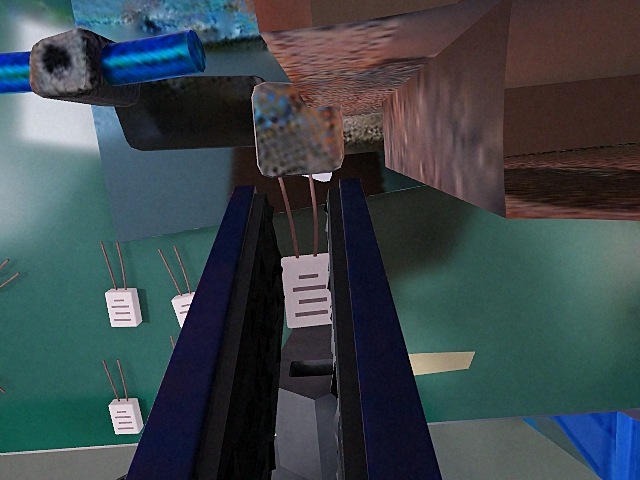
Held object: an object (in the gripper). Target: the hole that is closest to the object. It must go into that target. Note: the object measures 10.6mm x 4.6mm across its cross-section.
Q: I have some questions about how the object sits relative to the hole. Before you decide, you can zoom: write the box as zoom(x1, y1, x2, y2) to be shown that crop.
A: zoom(120, 120, 480, 480)
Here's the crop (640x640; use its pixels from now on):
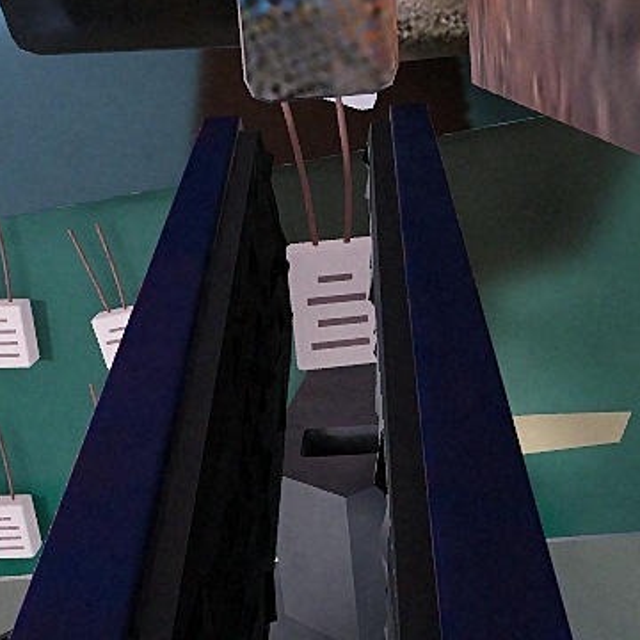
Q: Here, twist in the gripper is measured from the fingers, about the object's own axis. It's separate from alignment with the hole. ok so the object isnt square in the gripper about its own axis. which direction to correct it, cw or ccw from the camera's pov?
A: cw
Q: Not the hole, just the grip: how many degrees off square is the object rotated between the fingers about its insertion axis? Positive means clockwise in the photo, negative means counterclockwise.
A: -7°
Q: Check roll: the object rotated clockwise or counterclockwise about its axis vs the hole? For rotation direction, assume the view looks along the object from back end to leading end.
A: Counterclockwise
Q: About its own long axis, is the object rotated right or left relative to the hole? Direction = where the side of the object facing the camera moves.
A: Right
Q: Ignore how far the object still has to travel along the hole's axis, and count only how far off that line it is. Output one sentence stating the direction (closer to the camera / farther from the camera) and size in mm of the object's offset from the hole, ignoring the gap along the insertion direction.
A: The object is 2 mm closer to the camera.
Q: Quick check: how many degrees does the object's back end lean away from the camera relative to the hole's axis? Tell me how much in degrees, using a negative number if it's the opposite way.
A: 0
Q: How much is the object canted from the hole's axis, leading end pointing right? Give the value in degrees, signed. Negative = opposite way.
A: 0
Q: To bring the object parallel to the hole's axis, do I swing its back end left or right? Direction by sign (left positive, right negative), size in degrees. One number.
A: 0
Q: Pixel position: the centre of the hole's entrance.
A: (349, 440)
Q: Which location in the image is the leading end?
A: (341, 359)
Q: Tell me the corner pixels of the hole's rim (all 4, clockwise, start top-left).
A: (304, 428), (396, 423), (398, 452), (299, 457)
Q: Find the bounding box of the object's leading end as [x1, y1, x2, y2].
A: [297, 346, 387, 372]
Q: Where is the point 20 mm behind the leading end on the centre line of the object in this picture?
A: (327, 199)
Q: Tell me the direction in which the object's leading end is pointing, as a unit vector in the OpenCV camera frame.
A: [0.07, 0.96, 0.26]
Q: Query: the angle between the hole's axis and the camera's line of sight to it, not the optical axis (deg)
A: 57
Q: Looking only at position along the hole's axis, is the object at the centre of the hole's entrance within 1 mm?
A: No
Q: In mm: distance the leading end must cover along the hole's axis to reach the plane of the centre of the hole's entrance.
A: 13 mm
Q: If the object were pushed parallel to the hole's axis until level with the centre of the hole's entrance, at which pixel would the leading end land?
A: (349, 449)
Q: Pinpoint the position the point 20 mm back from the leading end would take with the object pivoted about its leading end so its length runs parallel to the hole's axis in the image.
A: (326, 199)
